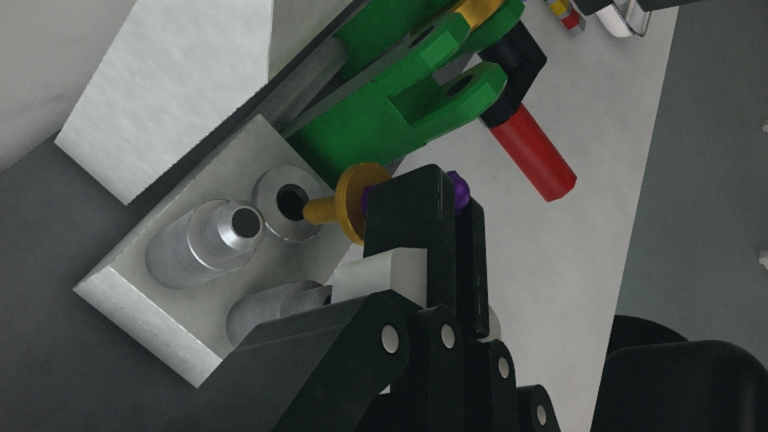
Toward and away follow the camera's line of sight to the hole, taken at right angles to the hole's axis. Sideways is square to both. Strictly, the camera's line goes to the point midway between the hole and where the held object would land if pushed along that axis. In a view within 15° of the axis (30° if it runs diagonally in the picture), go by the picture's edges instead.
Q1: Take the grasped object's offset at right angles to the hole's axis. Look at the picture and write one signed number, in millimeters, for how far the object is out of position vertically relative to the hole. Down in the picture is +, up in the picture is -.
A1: +5.0 mm

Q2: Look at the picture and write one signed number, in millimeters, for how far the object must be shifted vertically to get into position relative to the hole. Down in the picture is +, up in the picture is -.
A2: -5.0 mm

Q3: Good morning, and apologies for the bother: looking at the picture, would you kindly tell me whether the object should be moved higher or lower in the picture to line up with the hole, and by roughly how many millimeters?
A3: Higher, by 5.0 mm

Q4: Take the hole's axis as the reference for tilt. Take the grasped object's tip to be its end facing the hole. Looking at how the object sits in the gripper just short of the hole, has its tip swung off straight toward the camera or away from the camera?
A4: Its tip has swung 5° toward the camera.

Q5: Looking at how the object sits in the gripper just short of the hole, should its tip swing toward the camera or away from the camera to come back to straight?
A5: Its tip should swing 5° away from the camera.

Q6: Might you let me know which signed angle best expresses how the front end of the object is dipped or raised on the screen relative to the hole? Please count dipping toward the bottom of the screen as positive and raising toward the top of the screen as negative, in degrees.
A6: -12°
